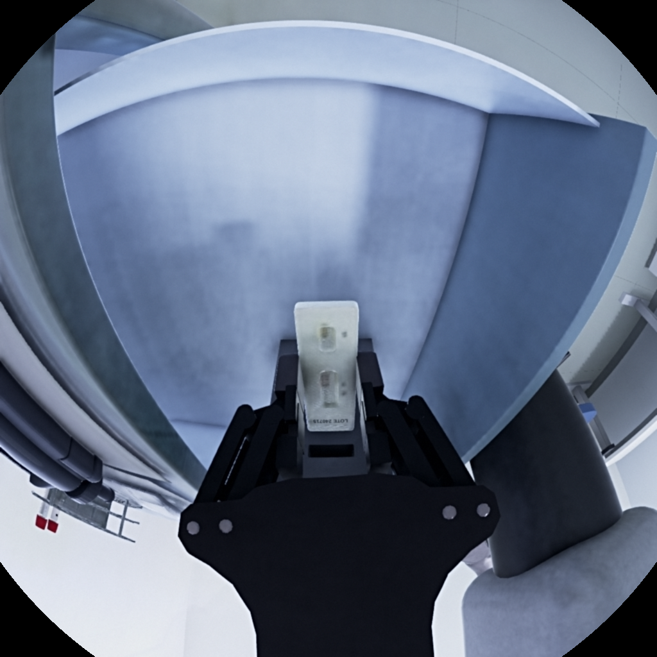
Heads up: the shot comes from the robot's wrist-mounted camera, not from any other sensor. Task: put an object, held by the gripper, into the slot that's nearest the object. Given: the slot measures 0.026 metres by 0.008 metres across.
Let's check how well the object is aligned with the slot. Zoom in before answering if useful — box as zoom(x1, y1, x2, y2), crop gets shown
zoom(190, 290, 420, 520)
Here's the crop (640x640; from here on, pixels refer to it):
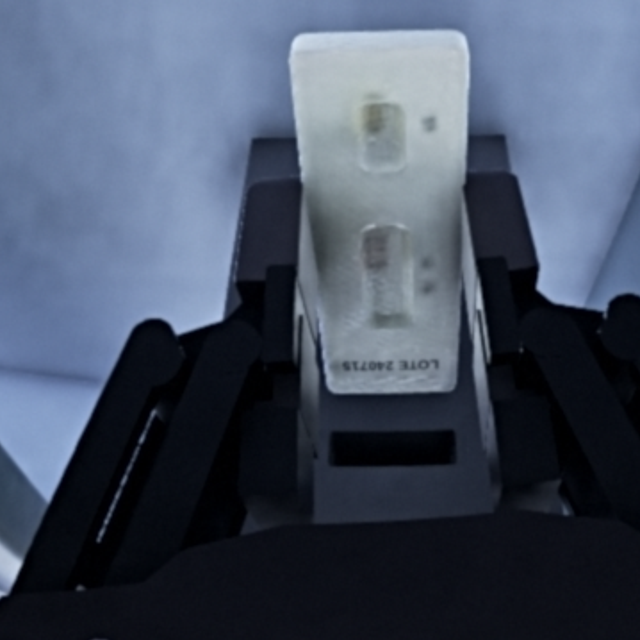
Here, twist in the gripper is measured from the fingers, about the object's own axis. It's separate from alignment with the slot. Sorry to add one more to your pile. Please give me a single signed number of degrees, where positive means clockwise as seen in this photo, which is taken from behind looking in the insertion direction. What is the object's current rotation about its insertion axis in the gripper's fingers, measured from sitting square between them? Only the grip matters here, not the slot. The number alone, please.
2
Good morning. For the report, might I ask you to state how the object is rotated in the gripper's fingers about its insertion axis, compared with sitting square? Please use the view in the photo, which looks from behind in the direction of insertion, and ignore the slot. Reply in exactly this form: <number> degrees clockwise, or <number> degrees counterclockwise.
2 degrees clockwise
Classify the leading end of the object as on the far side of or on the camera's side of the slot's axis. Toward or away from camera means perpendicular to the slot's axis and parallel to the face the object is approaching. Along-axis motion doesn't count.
far side
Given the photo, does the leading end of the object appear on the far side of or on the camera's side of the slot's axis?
far side
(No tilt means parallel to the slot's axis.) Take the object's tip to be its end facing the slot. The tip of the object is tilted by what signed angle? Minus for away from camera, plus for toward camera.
+10°
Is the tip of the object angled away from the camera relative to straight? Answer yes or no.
no
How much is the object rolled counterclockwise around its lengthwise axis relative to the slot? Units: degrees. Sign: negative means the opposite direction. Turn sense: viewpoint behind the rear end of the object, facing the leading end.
0
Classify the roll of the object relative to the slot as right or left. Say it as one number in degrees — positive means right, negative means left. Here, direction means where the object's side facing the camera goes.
0
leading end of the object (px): [391, 383]
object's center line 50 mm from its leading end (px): [382, 156]
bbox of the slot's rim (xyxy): [327, 429, 457, 466]
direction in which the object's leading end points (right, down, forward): [0.03, 0.86, 0.51]
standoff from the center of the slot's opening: 22.4 mm
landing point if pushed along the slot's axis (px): [392, 434]
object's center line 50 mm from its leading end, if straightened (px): [390, 199]
